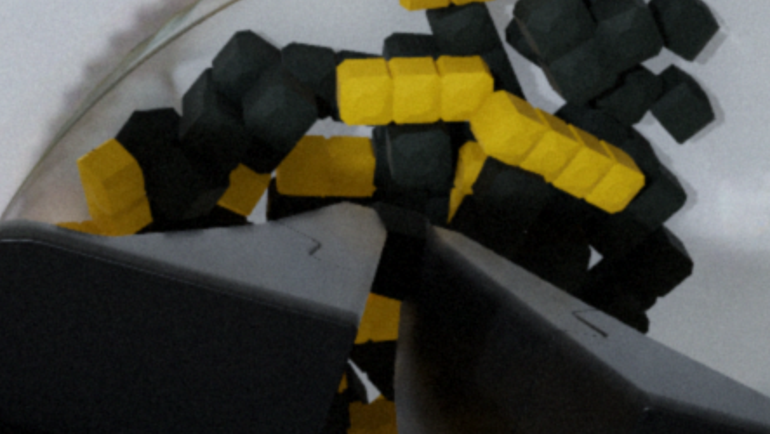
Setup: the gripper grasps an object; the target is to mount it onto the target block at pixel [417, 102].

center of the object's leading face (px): x=391, y=238
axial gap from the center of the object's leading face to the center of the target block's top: 34.6 mm
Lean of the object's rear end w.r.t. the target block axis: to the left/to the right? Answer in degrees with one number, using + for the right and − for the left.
-6
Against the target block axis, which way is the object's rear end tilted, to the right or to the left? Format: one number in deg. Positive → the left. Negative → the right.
6
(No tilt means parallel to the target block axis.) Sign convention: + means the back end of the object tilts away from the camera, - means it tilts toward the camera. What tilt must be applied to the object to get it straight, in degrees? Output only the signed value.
+7
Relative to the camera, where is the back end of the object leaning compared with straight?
Toward the camera
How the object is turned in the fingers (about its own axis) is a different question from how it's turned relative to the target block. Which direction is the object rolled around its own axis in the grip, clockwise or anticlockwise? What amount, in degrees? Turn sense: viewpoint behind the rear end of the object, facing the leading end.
clockwise, 1°
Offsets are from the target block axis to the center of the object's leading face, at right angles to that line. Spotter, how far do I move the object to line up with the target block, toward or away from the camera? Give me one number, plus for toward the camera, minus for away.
-2.1 mm
